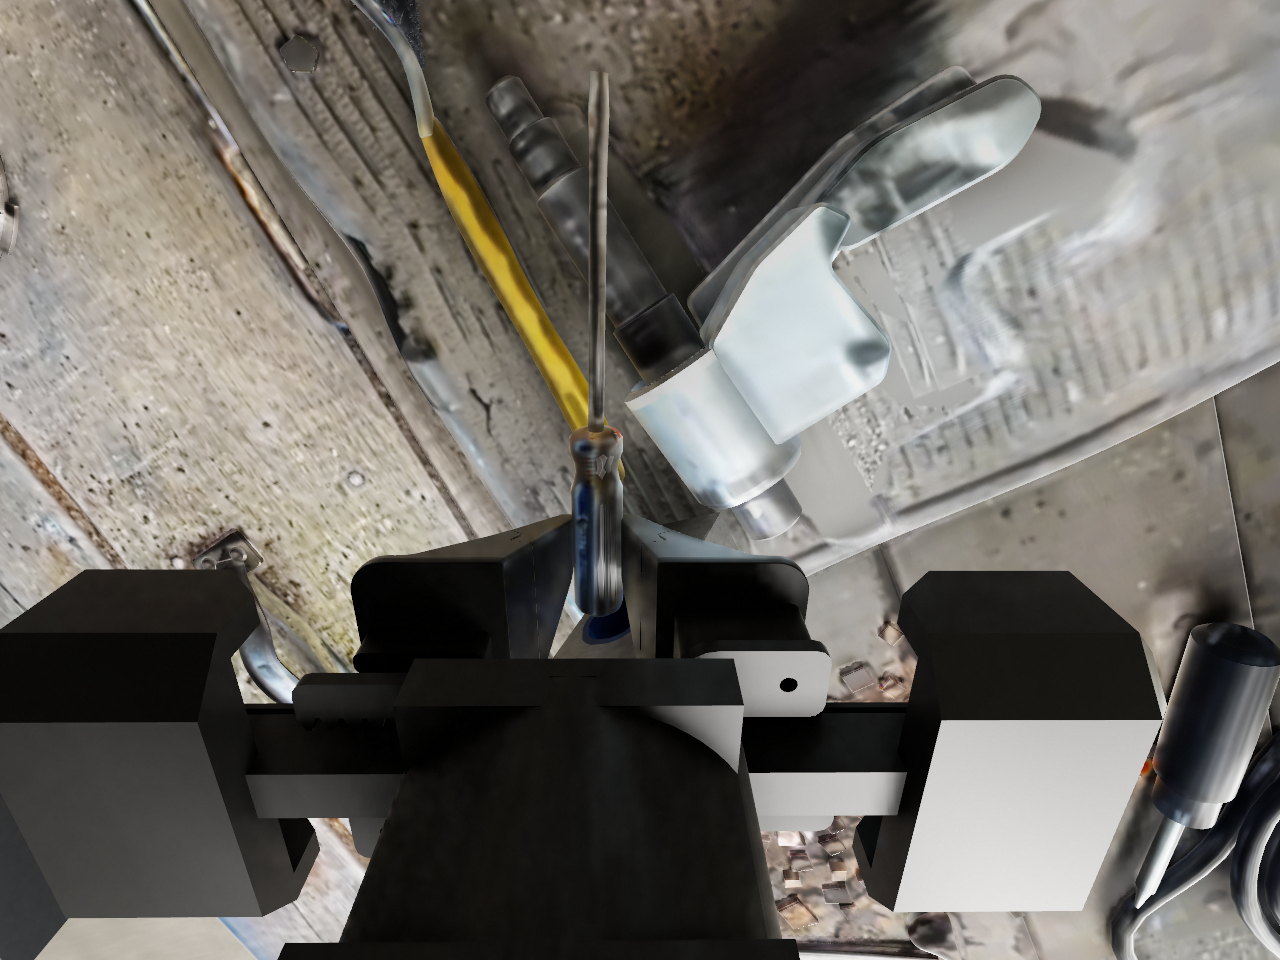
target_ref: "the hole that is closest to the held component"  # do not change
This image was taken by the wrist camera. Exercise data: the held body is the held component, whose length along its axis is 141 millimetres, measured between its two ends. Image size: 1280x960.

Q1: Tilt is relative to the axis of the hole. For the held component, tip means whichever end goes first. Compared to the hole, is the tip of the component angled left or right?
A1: Left.

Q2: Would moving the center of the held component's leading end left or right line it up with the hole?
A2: right

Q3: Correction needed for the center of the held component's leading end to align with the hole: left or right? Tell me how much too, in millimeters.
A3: 3.5 mm right

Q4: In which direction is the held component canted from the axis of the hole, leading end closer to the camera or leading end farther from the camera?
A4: farther

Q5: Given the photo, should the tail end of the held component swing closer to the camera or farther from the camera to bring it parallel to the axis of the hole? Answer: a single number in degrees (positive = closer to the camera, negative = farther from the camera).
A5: -11

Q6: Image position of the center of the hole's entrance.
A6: [616, 617]

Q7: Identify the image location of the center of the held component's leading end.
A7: [598, 609]

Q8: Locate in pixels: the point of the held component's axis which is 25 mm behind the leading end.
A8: [598, 535]

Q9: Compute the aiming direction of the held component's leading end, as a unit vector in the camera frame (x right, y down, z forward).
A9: [-0.02, 0.93, 0.38]

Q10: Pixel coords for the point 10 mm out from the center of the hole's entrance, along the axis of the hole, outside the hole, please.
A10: [601, 591]

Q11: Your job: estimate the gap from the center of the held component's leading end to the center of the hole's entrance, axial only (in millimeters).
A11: 5.0

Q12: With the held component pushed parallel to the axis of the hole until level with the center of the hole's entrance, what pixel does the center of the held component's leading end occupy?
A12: [606, 622]

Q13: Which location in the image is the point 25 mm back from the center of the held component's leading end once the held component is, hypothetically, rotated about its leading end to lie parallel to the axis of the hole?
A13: [559, 542]
